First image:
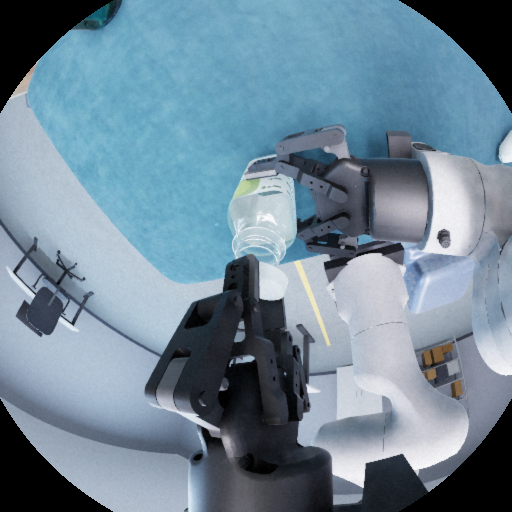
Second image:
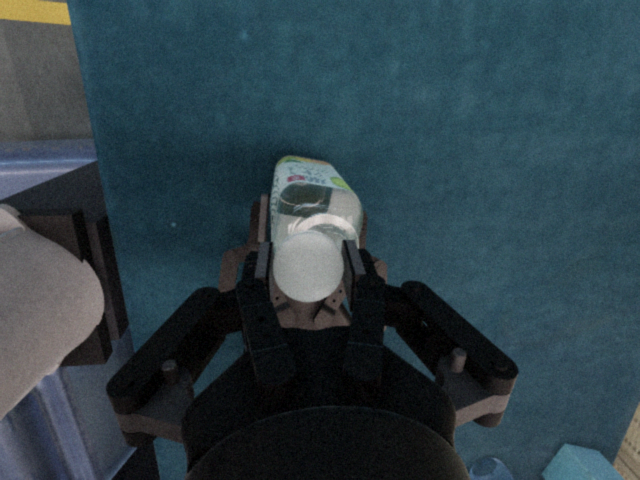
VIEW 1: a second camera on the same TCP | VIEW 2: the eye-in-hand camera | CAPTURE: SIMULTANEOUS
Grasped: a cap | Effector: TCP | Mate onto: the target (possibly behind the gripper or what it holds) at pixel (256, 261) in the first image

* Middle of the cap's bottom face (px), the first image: [264, 276]
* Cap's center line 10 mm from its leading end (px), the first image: [260, 287]
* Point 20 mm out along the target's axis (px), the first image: [253, 282]
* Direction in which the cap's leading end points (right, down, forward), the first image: [0.32, -0.78, 0.54]
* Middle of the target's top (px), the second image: [327, 257]
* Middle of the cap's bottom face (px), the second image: [307, 264]
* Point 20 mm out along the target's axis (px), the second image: [332, 272]
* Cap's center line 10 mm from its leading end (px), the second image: [308, 267]
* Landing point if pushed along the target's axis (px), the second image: [306, 259]
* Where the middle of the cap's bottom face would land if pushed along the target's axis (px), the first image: [264, 270]

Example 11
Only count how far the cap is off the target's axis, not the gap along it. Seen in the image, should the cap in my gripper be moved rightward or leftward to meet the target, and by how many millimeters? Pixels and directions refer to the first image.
Leftward, 7.2 mm

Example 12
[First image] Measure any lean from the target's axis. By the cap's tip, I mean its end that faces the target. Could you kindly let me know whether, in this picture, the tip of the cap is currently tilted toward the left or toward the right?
The tip is tilted toward the right.

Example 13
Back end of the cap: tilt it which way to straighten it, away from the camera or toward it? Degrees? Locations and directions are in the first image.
Toward the camera, 10.4°

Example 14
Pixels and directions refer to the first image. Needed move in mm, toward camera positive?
9.5 mm

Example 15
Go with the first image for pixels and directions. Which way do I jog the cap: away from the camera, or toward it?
toward
